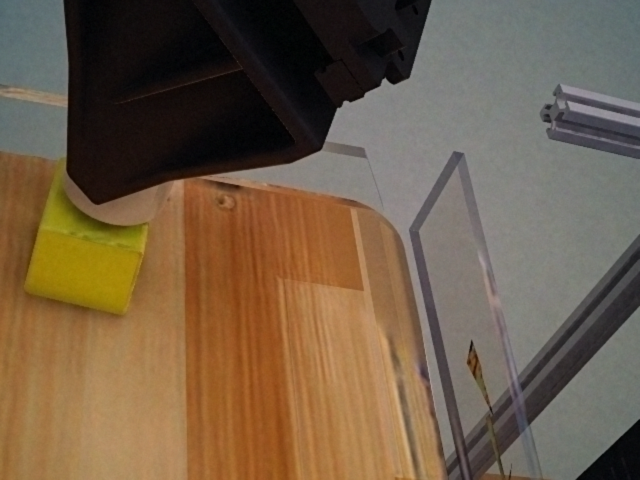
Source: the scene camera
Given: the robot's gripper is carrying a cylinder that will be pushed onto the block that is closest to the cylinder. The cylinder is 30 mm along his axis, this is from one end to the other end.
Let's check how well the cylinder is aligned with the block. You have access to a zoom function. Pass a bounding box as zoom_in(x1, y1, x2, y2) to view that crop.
zoom_in(0, 30, 270, 300)
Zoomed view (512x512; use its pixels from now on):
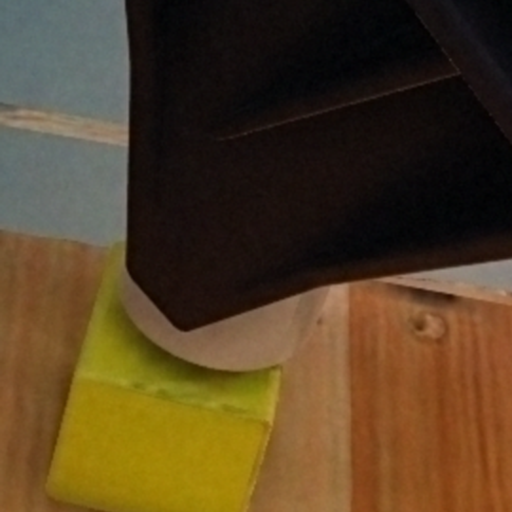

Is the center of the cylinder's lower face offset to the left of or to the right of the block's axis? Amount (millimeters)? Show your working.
Leading end at x=217, y=300, block at x=192, y=325
Gap along the axis ≈ 5.8 mm
Pushed straight on, it lands at x=209, y=327
Its miss has a component of 16.0 px to the right
Scale that way ≈ 6.97 px/mm
Offset = 16.0 / 6.97 = 2.3 mm
Answer: 2.3 mm right

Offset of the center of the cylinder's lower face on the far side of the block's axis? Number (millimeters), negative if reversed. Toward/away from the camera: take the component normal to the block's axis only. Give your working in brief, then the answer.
Leading end at x=217, y=300, block at x=192, y=325
Gap along the axis ≈ 5.8 mm
Pushed straight on, it lands at x=209, y=327
Its miss has a component of 3.2 px further from the camera
Scale that way ≈ 4.82 px/mm
Offset = 3.2 / 4.82 = 0.7 mm
Answer: +0.7

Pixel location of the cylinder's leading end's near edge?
x=197, y=368

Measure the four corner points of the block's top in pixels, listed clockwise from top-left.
x=114, y=235, x=296, y=282, x=275, y=420, x=78, y=373

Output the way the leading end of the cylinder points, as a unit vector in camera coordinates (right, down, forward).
[-0.37, 0.65, 0.66]
